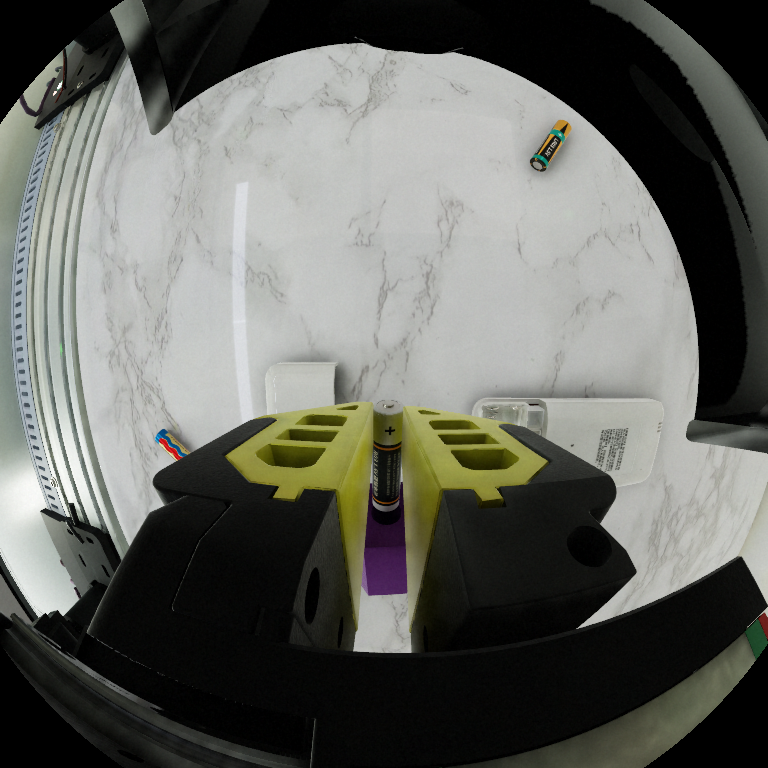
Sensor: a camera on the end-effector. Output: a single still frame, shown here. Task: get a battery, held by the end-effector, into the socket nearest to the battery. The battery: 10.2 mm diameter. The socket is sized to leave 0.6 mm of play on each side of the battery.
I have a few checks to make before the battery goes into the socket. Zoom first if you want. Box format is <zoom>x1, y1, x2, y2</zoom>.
<zoom>310, 440, 450, 580</zoom>
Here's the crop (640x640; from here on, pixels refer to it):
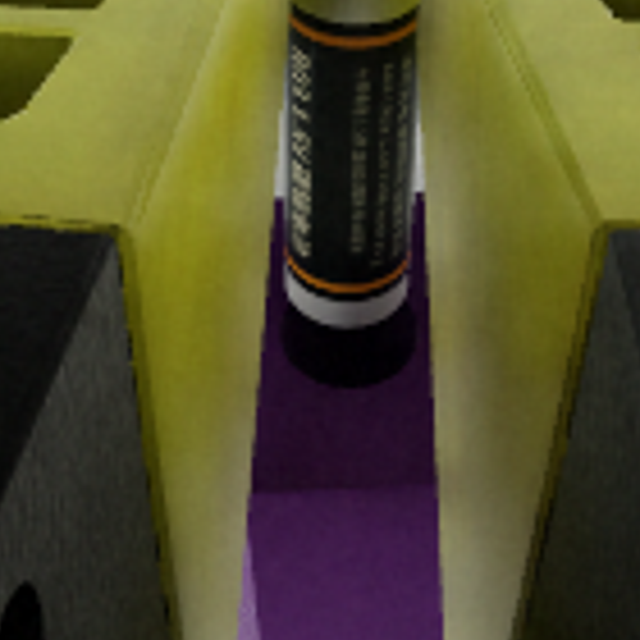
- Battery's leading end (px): (346, 288)
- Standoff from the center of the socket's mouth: 0.8 mm
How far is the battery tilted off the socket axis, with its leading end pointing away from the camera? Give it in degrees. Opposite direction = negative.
-5
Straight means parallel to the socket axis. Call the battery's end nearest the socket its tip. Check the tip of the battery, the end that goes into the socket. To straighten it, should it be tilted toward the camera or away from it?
Away from it
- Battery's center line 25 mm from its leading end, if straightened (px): (349, 80)
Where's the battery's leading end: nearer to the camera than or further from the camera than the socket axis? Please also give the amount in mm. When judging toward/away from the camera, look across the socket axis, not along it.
Further, 4.0 mm
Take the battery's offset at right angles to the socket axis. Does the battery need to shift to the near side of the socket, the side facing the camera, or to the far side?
near
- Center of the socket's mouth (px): (349, 331)
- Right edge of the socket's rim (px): (419, 332)
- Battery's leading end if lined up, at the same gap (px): (349, 326)
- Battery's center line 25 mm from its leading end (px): (353, 60)
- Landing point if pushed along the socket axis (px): (346, 293)
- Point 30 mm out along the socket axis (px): (353, 78)
